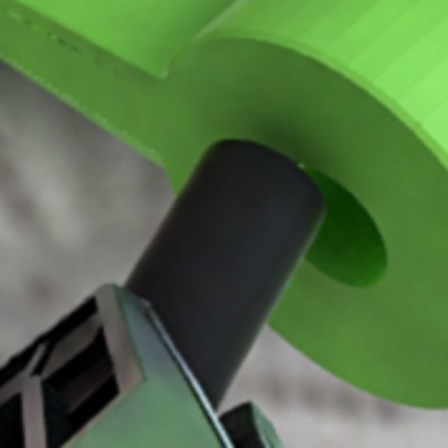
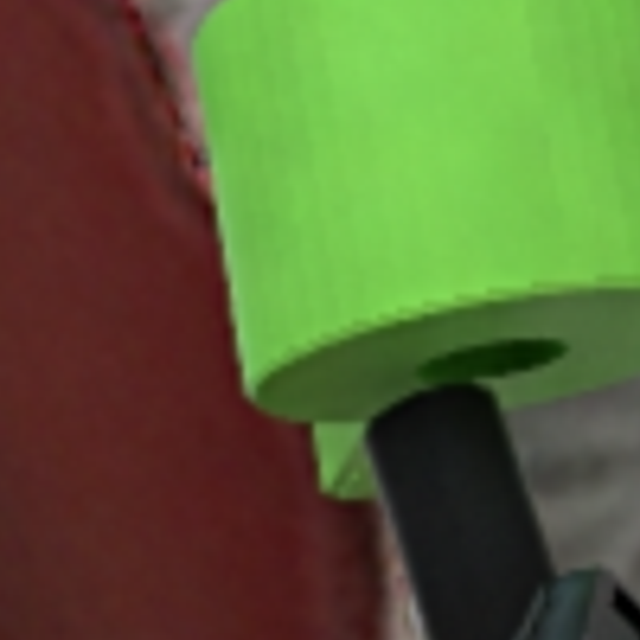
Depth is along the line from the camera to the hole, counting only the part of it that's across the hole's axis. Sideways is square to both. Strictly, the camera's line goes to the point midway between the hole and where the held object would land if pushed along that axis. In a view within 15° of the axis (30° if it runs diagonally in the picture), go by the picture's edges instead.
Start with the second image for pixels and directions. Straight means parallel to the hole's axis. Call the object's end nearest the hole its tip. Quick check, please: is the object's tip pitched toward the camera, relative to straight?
No
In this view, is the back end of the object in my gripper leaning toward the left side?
No
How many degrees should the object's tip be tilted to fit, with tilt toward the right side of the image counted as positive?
8°
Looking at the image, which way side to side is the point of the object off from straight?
Left
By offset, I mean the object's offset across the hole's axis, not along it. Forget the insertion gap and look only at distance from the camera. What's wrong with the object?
Too far from the camera.
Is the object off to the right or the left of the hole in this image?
The left
